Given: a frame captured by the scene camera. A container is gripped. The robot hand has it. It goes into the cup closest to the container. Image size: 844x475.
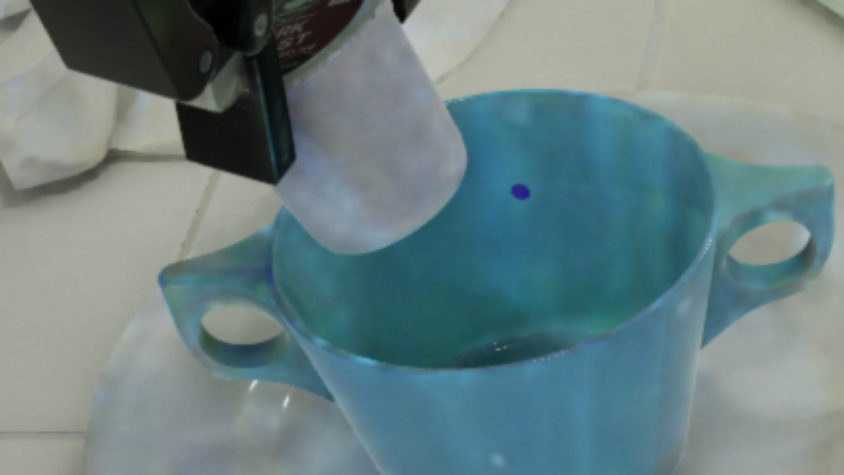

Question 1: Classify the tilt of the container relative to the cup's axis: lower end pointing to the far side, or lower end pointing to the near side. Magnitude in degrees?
9° to the near side

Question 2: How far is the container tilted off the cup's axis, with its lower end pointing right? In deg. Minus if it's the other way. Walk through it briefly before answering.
Lower end at x=397, y=202
30 mm back along its center line: x=323, y=93
If it were straight, that would be at x=371, y=86
The difference has a component of 49.0 px left
At about 4.87 px/mm, that's 49.0 / 4.87 = 10.1 mm
Its back end leans asin(10.1 / 30) = 20° that way, so its lower end points right
=> 20

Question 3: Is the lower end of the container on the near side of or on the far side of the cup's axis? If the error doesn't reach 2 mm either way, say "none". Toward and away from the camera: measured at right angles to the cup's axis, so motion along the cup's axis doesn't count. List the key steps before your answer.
Lower end at x=397, y=202, cup at x=490, y=222
Gap along the axis ≈ 7.7 mm
Pushed straight in, it lands at x=404, y=231
Its miss has a component of 9.6 px to the far side
Scale that way ≈ 2.8 px/mm
Offset = 9.6 / 2.8 = 3.4 mm
=> far side

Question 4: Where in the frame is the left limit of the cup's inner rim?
x=272, y=269

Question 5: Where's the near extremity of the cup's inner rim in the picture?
x=523, y=360

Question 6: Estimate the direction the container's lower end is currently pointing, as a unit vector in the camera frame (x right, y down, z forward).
[0.50, 0.76, 0.42]

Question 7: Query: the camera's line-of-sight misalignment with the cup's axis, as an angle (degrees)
54

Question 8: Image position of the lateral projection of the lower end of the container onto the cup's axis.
x=485, y=193

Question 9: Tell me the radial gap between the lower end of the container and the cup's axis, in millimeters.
18.7
